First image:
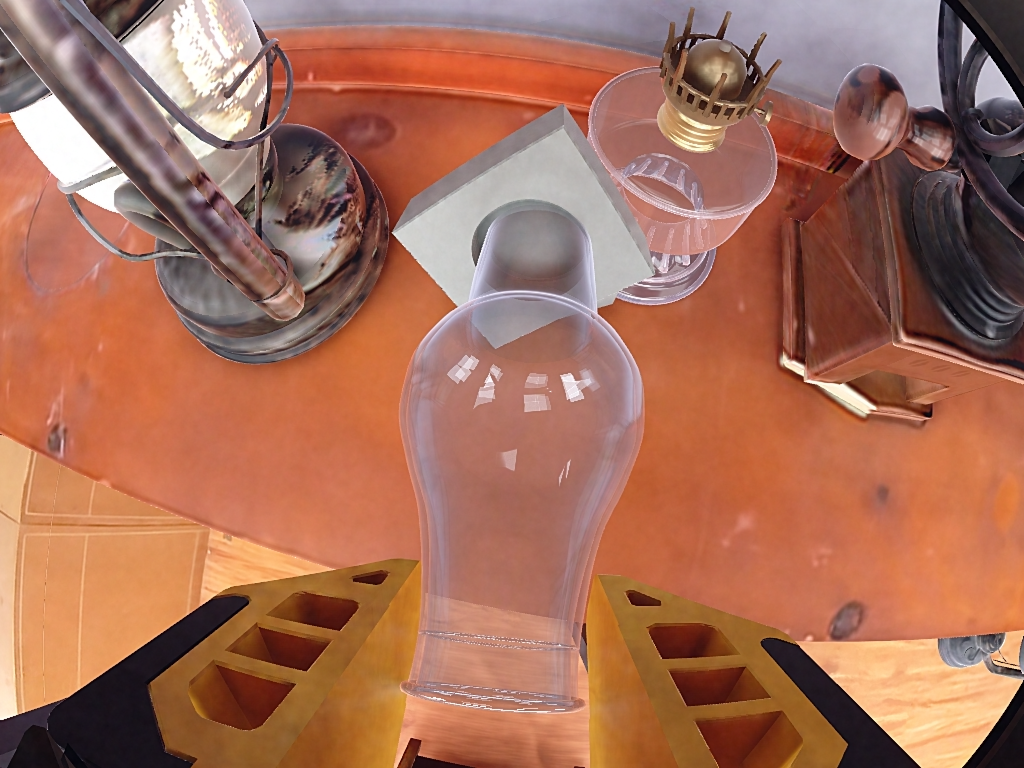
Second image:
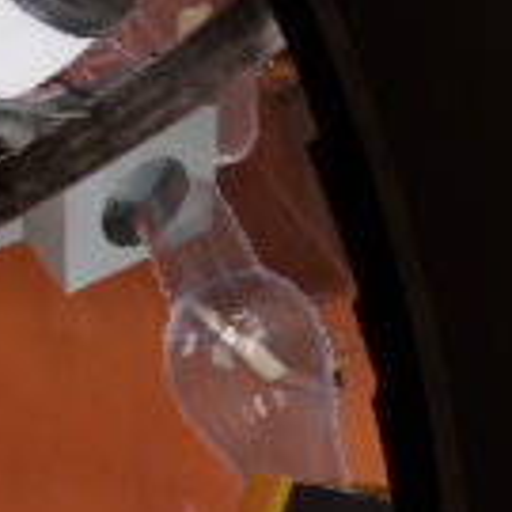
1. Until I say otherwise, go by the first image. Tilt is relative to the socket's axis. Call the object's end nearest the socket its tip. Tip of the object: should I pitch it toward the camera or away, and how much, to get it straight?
Away, 14°
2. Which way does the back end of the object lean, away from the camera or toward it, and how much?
Away from the camera, 14 degrees.
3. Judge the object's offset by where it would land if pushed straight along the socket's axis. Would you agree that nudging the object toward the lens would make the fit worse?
Yes
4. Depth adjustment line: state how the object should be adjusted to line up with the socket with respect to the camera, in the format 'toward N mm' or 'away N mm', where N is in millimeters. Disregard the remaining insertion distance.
away 7 mm
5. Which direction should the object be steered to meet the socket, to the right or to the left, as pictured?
It should be steered to the left.
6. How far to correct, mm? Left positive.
2 mm
